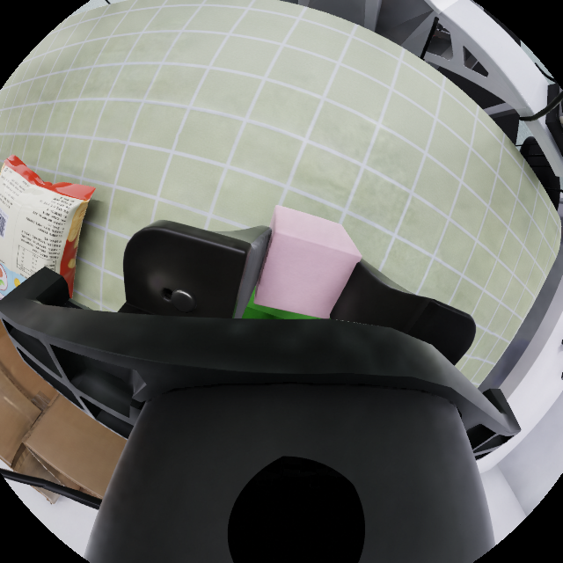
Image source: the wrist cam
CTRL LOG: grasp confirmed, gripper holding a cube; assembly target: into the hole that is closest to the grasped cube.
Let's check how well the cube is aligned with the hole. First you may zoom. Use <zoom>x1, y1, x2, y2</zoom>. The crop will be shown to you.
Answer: <zoom>160, 180, 410, 430</zoom>
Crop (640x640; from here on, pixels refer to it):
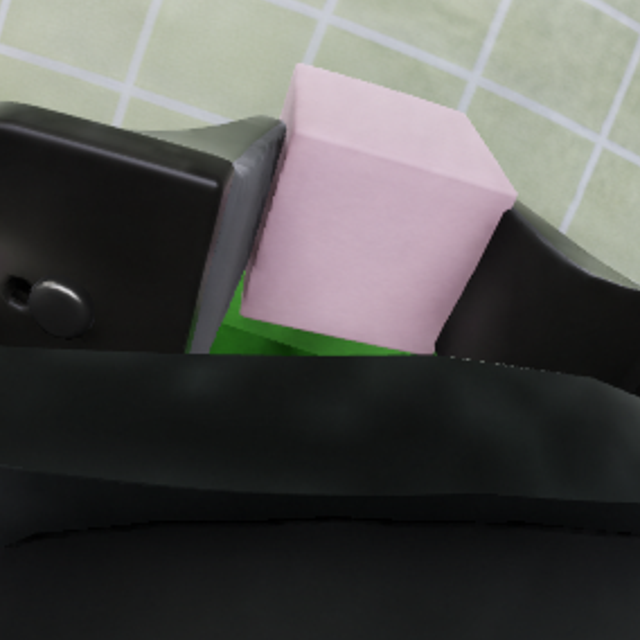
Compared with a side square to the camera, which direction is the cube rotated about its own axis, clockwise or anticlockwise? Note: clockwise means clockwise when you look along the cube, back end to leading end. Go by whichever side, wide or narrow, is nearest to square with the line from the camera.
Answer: Anticlockwise
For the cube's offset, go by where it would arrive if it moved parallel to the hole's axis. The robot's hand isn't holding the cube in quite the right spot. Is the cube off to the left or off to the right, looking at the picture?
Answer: It's off to the right.
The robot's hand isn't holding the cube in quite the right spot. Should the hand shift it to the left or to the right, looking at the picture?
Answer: It should shift it to the left.
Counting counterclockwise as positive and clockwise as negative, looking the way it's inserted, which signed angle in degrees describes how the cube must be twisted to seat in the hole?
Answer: -5.0°
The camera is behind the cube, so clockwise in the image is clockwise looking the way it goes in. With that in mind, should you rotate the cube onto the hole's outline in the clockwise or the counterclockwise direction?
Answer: Rotate it in the clockwise direction.
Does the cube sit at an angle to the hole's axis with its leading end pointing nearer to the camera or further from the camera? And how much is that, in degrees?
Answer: Further, 15.0°
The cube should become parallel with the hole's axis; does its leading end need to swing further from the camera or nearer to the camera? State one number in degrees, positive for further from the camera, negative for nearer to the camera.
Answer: -15.0
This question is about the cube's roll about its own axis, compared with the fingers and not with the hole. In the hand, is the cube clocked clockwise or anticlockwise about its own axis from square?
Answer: Anticlockwise
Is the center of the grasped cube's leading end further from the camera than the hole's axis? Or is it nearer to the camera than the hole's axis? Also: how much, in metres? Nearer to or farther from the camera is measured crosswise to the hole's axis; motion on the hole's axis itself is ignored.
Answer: Nearer, 0.0028 m
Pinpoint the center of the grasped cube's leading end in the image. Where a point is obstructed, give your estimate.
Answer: (334, 279)
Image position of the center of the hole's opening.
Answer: (273, 379)
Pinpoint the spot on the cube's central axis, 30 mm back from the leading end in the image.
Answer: (388, 141)
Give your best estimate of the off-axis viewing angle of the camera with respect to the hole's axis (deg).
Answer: 60.5°
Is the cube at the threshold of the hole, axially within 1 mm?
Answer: No
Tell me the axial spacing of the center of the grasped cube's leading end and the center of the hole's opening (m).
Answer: 0.0270 m
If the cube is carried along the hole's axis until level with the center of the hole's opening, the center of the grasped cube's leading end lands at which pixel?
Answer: (286, 391)
